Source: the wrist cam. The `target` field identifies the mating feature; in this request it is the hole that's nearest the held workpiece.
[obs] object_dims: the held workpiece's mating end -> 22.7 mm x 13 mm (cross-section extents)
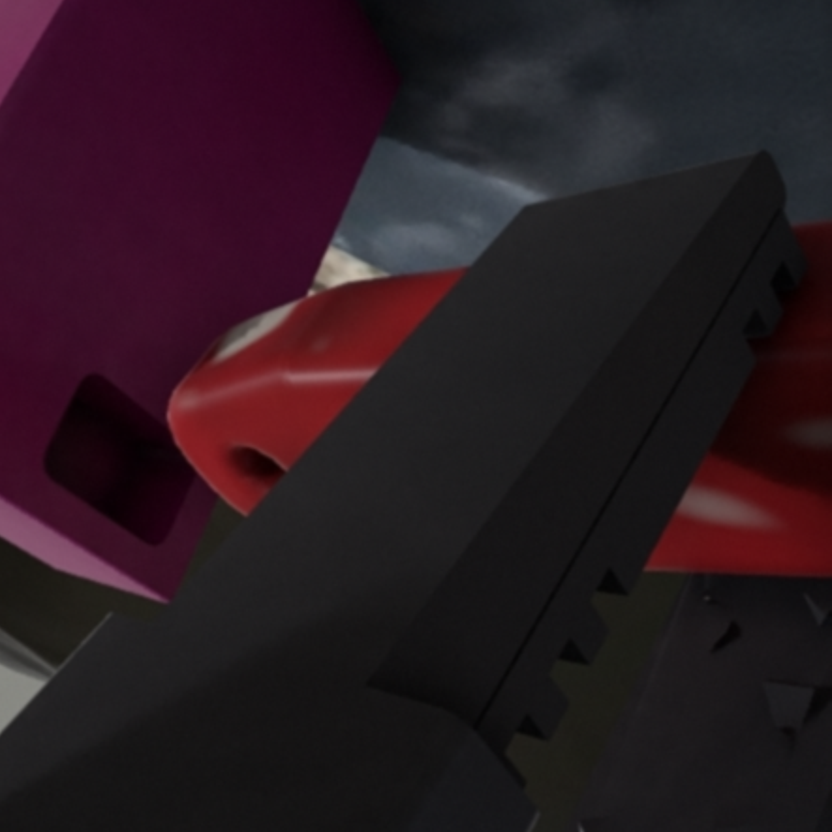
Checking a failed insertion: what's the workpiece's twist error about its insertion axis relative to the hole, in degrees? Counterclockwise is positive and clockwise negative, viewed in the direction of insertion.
-15°
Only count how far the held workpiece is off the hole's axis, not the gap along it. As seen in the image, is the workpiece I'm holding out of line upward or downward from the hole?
upward
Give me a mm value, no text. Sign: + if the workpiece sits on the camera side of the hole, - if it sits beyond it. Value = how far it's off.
1
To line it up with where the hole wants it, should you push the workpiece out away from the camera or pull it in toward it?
Push out
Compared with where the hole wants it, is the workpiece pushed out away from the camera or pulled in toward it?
Pulled in
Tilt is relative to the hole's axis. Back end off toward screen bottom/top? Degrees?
Toward screen top, 6°
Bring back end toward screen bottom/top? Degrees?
Toward screen bottom, 6°
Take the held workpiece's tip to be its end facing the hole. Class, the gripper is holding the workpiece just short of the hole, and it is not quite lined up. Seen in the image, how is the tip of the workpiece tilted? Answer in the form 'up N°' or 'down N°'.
down 6°
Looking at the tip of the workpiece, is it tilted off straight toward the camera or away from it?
Away
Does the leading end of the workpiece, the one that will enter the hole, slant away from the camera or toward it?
away
